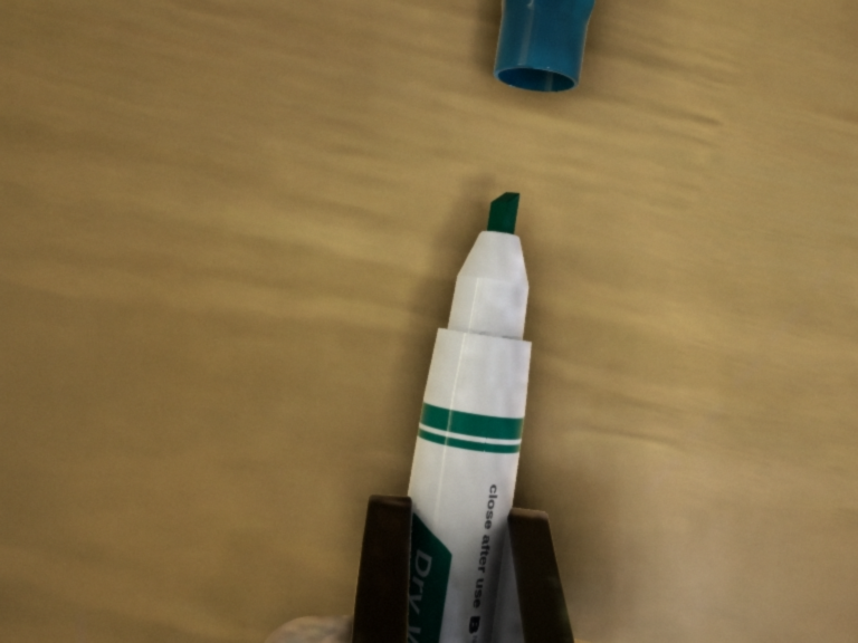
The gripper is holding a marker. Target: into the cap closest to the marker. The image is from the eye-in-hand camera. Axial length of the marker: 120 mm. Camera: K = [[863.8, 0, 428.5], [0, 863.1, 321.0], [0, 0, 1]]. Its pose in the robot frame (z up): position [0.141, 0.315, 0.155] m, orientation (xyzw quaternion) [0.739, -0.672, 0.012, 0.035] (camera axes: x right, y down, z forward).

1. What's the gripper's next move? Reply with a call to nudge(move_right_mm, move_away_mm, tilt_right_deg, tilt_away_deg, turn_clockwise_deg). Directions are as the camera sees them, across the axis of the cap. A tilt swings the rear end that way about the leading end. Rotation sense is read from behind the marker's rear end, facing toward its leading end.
nudge(1.7, 2.2, 0, 1, 0)
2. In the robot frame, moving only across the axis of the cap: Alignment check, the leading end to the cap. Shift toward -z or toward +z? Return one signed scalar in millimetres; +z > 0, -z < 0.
-1.9
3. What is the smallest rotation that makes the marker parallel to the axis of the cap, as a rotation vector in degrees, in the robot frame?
[0, -1, 0]
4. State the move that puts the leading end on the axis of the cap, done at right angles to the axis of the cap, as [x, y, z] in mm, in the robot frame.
[-0.1, -2.0, -1.9]
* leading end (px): x=509, y=190
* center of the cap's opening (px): x=535, y=80
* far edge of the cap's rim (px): x=534, y=90
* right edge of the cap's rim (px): x=574, y=84
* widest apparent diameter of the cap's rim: 77 px
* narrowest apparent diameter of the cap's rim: 22 px
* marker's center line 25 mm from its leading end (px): x=486, y=338
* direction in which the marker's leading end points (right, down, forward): [0.15, -0.99, 0.00]
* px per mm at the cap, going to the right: 5.9
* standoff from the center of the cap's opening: 19.5 mm
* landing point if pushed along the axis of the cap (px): x=526, y=75
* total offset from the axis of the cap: 2.8 mm
